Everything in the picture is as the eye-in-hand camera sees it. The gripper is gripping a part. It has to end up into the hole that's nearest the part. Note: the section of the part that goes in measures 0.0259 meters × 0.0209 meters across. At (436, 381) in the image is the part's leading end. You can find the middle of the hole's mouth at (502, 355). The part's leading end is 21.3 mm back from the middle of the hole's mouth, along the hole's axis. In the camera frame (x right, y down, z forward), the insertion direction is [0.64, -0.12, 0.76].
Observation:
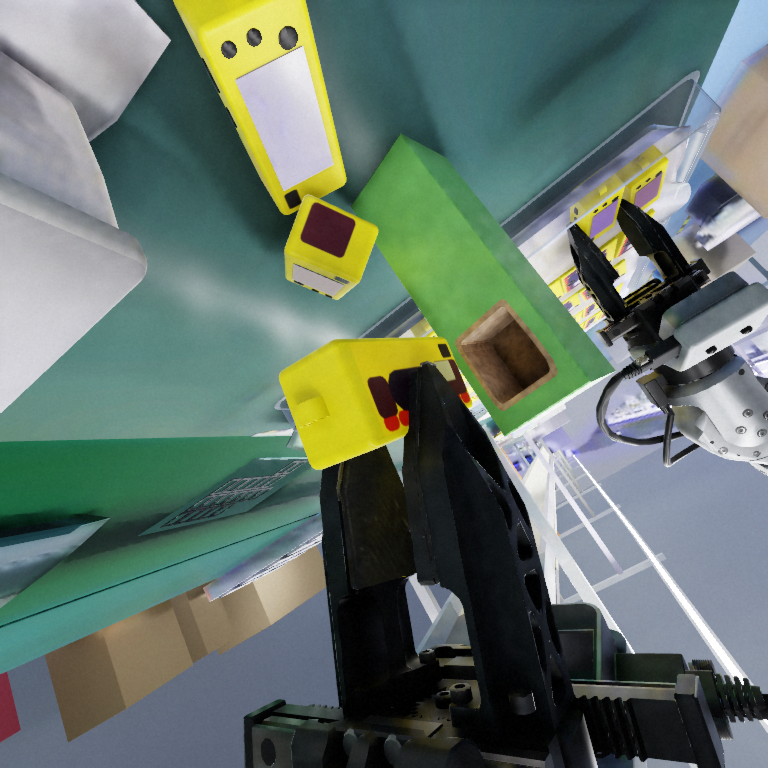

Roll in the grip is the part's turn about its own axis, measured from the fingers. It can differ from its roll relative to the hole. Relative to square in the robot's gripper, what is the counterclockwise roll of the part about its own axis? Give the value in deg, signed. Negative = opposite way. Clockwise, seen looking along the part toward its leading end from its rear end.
2.6
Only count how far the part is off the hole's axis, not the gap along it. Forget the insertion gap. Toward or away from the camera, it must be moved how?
Toward the camera
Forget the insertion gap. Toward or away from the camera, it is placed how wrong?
Too far away from the camera
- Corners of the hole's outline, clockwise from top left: (458, 344), (504, 303), (553, 369), (500, 406)
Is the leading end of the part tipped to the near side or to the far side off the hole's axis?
Far side
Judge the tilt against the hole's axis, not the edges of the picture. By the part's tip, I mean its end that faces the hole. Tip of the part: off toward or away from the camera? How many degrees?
Away, 7.9°
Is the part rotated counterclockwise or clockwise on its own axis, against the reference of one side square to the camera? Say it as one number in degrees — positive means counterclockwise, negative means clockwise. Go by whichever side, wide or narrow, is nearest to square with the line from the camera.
10.1
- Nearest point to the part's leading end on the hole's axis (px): (474, 360)
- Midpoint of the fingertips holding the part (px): (389, 380)
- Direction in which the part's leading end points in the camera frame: [0.53, -0.10, 0.84]
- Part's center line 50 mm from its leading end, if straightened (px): (329, 404)
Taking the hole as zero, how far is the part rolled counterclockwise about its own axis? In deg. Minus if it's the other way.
-13.2
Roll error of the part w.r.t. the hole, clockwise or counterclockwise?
Clockwise
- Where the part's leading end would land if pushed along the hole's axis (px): (466, 374)
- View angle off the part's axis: 25.9 deg
